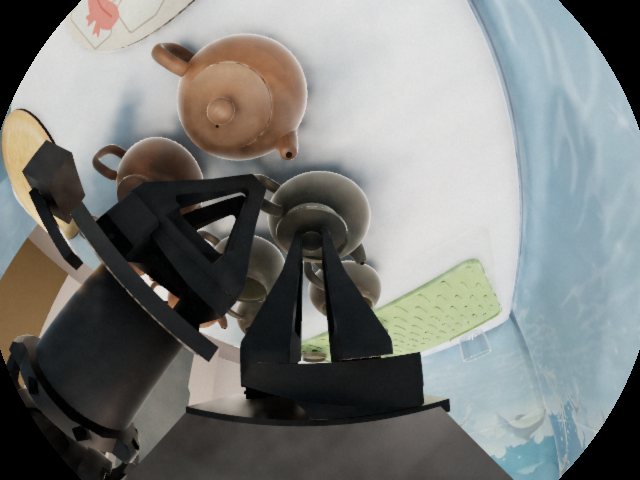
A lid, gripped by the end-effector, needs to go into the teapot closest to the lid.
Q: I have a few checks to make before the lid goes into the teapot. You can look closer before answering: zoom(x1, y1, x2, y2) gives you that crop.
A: zoom(220, 130, 360, 270)
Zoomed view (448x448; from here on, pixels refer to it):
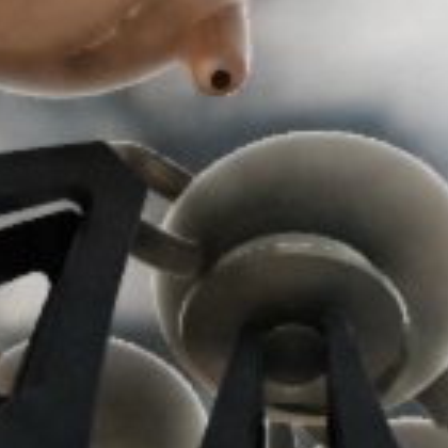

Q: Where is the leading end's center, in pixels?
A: (293, 298)

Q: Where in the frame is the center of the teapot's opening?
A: (318, 356)

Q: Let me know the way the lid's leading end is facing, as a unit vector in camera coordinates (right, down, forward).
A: [-0.03, -0.76, 0.65]

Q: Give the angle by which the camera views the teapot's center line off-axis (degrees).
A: 45

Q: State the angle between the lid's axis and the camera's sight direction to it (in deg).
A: 46

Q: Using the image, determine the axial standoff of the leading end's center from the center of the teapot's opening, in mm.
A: 3.1

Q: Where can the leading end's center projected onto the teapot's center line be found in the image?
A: (318, 366)

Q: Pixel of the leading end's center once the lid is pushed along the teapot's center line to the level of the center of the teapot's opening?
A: (293, 288)

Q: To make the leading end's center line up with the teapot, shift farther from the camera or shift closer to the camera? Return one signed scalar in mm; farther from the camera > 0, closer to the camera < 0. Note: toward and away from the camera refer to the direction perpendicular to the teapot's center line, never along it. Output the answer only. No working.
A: 20.0

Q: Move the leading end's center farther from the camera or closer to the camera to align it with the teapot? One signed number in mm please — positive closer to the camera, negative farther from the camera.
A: -20.0

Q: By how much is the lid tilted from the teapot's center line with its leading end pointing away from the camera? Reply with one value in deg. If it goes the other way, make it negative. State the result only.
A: -5

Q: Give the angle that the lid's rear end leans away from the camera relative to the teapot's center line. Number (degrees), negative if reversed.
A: 5

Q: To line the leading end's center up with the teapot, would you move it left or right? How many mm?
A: 5.1 mm right

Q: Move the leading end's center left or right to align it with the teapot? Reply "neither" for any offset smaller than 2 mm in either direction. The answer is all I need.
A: right
